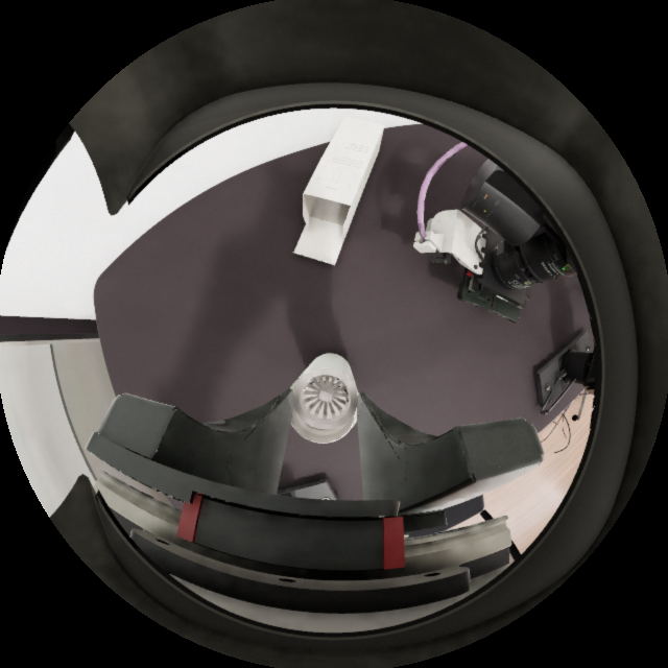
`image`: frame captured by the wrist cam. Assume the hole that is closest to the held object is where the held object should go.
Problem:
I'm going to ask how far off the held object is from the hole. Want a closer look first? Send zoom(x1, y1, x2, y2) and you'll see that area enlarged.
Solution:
zoom(240, 290, 430, 480)
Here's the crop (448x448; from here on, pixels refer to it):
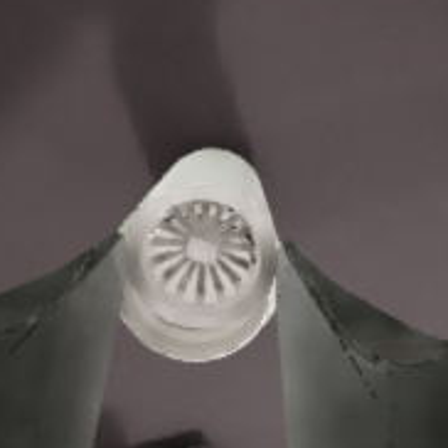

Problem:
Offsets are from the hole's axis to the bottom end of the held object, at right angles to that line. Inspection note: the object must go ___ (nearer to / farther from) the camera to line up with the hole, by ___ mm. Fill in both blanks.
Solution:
Farther from, 16.2 mm

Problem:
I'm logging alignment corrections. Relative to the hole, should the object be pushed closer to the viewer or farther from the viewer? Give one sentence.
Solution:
It should be pushed farther from the viewer.

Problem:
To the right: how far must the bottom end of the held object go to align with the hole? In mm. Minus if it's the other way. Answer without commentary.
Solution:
-0.4

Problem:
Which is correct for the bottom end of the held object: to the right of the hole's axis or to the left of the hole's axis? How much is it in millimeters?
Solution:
0.4 mm right
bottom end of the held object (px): (203, 243)
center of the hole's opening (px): (192, 291)
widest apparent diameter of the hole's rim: 152 px
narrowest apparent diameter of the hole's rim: 139 px
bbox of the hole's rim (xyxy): [117, 217, 268, 358]
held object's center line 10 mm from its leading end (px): (201, 252)
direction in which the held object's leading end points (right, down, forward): [0.02, 0.00, 1.00]
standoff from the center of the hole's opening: 0.5 mm
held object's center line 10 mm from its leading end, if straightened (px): (201, 252)
